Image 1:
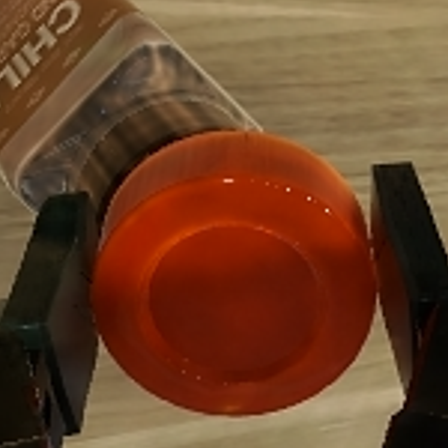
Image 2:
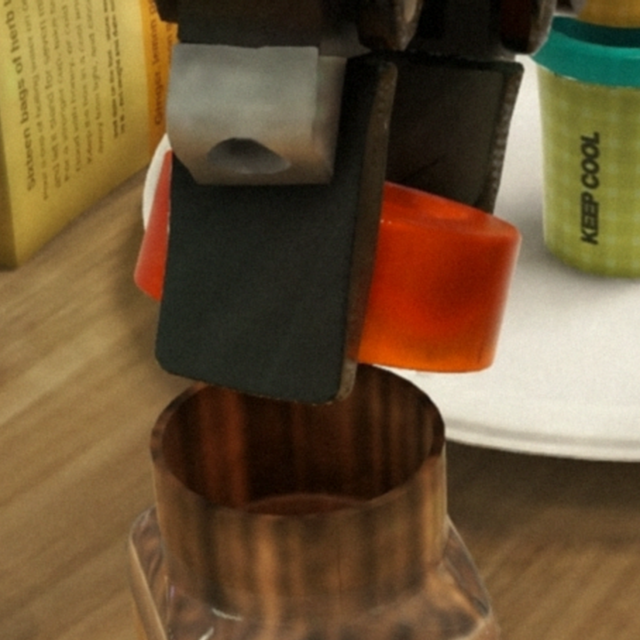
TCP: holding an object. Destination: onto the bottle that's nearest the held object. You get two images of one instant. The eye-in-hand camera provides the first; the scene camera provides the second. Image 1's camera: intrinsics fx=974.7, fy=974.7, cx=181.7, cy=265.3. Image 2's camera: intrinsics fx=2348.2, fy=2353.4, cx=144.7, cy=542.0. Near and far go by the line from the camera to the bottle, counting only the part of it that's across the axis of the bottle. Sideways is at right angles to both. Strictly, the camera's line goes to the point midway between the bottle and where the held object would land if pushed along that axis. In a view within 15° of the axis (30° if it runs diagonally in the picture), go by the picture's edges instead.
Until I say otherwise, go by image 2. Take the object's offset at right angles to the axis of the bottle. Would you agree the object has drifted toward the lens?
Yes
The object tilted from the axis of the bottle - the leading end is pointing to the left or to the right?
Left
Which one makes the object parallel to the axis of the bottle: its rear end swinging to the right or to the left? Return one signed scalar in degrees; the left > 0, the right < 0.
17
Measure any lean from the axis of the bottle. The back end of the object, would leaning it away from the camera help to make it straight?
No
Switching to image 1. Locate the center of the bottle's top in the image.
(190,220)
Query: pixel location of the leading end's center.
(234,254)
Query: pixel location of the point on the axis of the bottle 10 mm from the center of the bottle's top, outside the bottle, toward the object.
(213,247)
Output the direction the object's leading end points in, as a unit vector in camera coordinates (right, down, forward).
[0.07, -0.50, 0.87]
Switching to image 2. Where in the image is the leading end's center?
(312,320)
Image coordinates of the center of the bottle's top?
(296,435)
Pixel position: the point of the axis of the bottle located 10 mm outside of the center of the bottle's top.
(292,367)
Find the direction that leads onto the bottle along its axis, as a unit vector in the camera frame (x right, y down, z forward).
[0.09, 0.80, 0.59]
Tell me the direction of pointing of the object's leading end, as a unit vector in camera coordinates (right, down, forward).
[-0.22, 0.94, 0.27]
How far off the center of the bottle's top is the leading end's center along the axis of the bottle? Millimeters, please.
18 mm
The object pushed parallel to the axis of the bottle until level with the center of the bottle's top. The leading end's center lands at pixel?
(318,442)
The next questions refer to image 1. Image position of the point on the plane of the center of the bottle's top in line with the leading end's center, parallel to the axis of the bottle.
(191,204)
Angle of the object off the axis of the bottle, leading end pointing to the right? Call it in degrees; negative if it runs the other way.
19
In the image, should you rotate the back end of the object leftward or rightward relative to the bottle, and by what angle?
Rightward, 19°
